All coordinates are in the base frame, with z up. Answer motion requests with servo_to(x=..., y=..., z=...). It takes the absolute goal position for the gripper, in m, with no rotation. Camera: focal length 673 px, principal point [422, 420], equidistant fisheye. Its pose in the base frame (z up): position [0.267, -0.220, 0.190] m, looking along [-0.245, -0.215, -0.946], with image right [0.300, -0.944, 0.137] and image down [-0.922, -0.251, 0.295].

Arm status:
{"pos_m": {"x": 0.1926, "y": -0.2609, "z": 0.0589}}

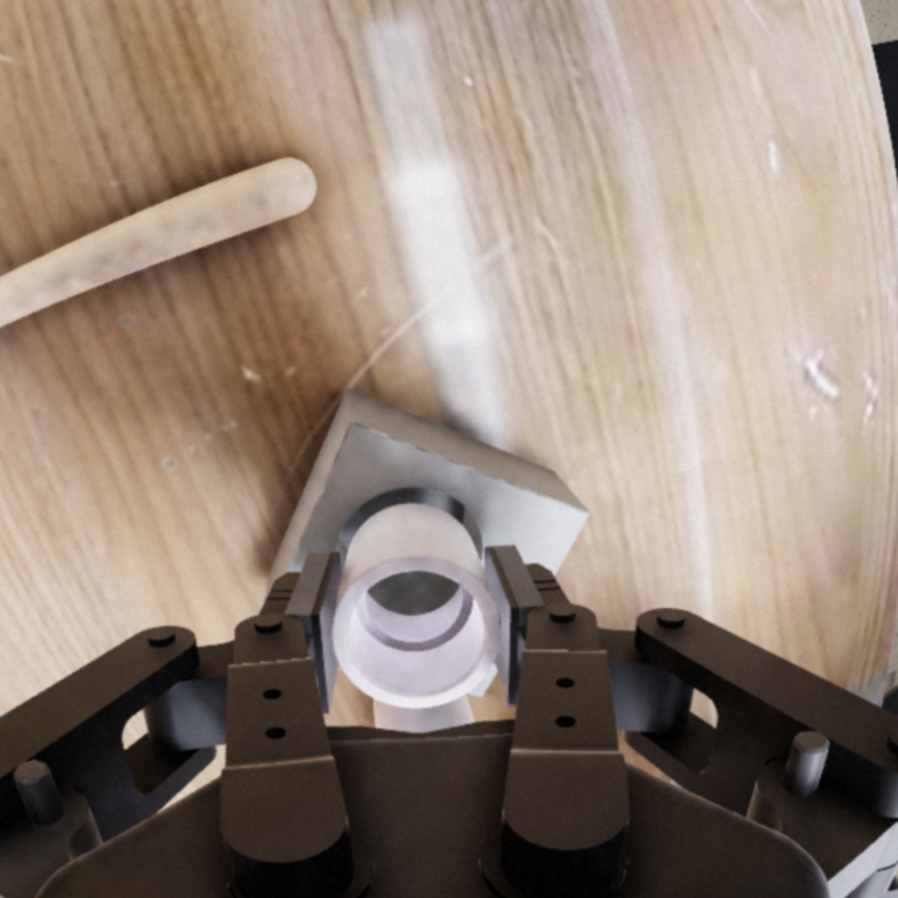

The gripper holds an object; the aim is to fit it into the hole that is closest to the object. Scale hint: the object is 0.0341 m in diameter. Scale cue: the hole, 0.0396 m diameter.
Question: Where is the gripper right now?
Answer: {"x": 0.1926, "y": -0.2609, "z": 0.0589}
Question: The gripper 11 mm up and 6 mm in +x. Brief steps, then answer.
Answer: Now at {"x": 0.1926, "y": -0.2609, "z": 0.0589}
Move by {"x": 0.0060, "y": 0.0000, "z": 0.0110}
x: 0.1926 + 0.0060 = 0.1986
y: -0.2609 + 0.0000 = -0.2609
z: 0.0589 + 0.0110 = 0.0699
Final answer: servo_to(x=0.1986, y=-0.2609, z=0.0699)
